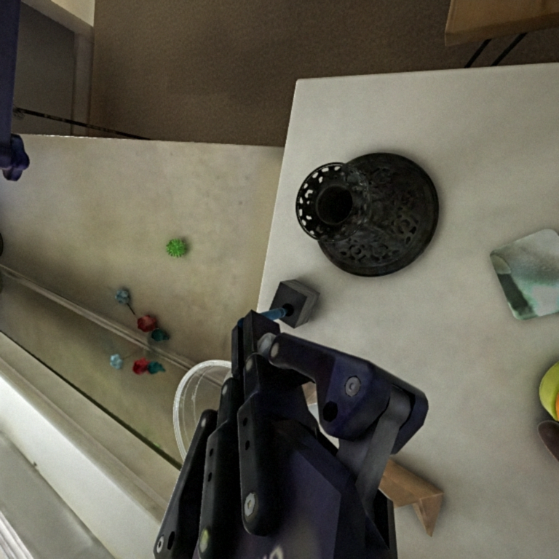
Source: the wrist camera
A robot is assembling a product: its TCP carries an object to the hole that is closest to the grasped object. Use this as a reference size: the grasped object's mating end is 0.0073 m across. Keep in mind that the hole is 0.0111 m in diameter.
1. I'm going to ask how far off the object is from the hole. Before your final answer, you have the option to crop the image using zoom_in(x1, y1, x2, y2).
zoom_in(240, 250, 340, 350)
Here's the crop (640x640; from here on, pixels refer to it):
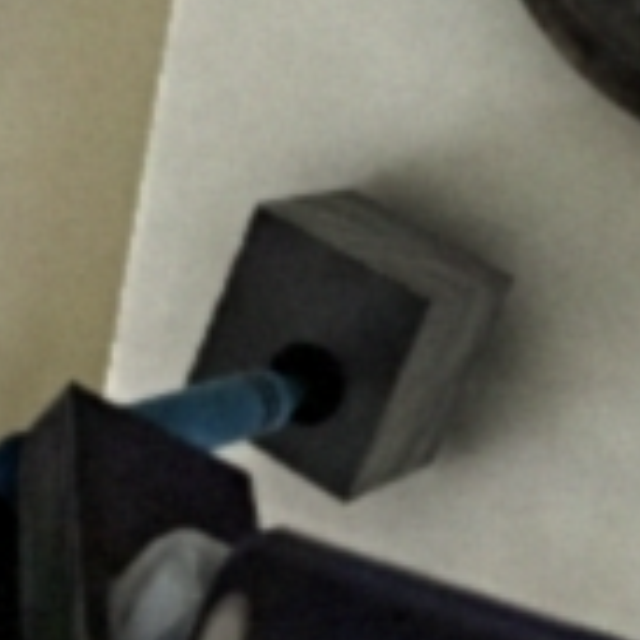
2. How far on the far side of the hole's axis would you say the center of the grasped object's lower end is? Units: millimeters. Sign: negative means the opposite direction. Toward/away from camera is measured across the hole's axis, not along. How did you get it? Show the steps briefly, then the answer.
Leading end at (293, 390), hole at (305, 383)
Gap along the axis ≈ 0.5 mm
Pushed straight in, it lands at (294, 390)
Its miss has a component of 11.9 px away from the camera
Scale that way ≈ 6.7 px/mm
Offset = 11.9 / 6.7 = 1.8 mm
So: 1.8
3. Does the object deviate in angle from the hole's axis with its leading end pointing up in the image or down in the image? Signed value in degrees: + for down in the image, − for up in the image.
0
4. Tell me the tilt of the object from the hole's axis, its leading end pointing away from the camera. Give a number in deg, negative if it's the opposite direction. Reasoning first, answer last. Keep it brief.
If it were straight, the object would be seen about 30° from end-on
It's seen about 19° from end-on
Its tail end leans 30 - 19 = 11° towards the camera, so its leading end points away from the camera
So: 11
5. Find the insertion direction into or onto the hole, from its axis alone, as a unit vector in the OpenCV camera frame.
[0.50, -0.07, 0.86]
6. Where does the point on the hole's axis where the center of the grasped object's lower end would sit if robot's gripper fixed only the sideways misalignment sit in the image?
(303, 384)
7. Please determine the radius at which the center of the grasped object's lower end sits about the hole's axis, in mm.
1.8 mm
